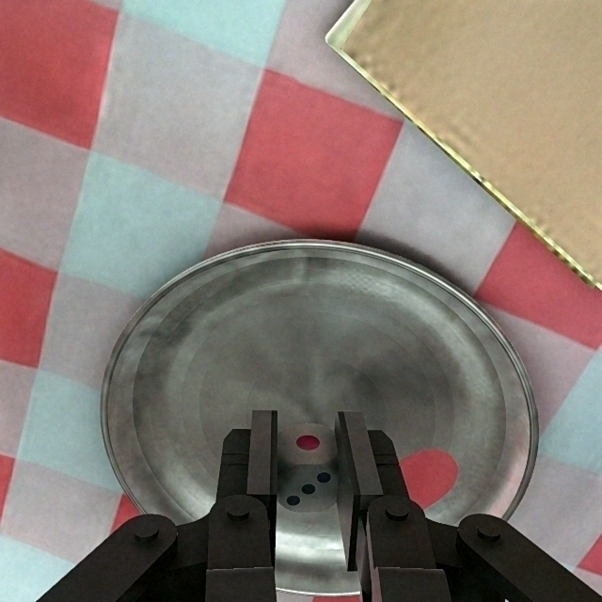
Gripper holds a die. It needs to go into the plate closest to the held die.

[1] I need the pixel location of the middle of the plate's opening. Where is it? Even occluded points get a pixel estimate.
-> (312, 443)

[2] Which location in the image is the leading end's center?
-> (305, 446)

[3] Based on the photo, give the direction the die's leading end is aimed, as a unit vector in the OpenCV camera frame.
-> [-0.04, -0.47, 0.88]

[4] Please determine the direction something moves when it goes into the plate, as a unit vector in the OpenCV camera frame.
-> [0.10, -0.42, 0.90]

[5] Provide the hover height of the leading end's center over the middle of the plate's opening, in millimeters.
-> 21.4 mm

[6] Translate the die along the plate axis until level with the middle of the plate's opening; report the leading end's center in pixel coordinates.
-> (312, 404)

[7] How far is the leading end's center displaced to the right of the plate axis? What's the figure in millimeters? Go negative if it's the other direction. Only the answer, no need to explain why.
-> -1.9

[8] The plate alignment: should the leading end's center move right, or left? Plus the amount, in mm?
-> Right, 1.9 mm

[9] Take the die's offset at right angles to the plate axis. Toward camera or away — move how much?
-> 14.3 mm away from the camera.

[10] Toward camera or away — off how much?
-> 14.3 mm toward the camera.

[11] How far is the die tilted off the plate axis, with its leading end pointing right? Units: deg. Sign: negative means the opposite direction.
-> -8.0

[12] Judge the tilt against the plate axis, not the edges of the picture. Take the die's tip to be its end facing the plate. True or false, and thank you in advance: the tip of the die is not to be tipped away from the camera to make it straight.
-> False

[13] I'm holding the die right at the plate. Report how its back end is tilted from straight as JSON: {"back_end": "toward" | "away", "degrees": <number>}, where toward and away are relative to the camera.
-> {"back_end": "away", "degrees": 2.3}
